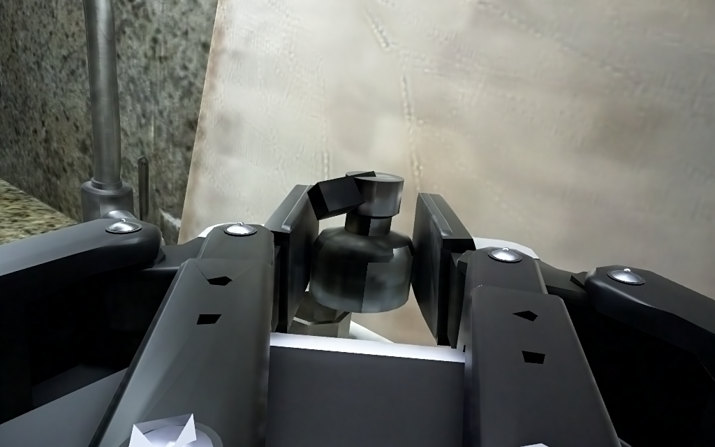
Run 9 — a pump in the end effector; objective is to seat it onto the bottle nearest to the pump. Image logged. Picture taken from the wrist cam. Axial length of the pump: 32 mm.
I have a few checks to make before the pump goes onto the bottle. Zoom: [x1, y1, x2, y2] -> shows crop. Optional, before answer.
[130, 110, 430, 410]
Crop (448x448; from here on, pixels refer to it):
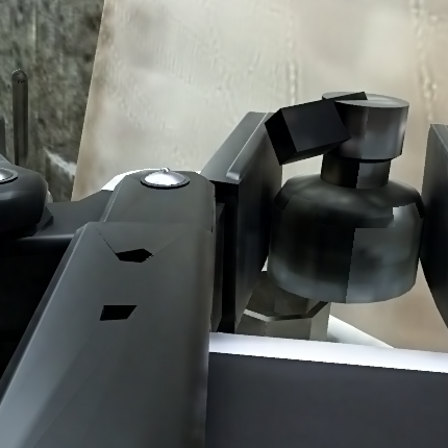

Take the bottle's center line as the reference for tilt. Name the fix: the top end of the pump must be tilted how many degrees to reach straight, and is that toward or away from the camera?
5 degrees toward the camera

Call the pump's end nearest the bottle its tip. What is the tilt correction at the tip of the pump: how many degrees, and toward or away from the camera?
5° away from the camera

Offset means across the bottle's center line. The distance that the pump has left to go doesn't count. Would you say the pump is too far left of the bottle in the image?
No

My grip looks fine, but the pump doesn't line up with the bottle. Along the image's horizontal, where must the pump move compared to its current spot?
To the left of it.
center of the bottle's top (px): [273, 291]
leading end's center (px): [341, 275]
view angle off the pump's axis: 68°
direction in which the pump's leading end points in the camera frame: [-0.13, 0.96, 0.24]
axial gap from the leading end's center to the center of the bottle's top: 4.5 mm
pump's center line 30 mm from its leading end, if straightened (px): [365, 103]
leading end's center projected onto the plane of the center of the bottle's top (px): [338, 299]
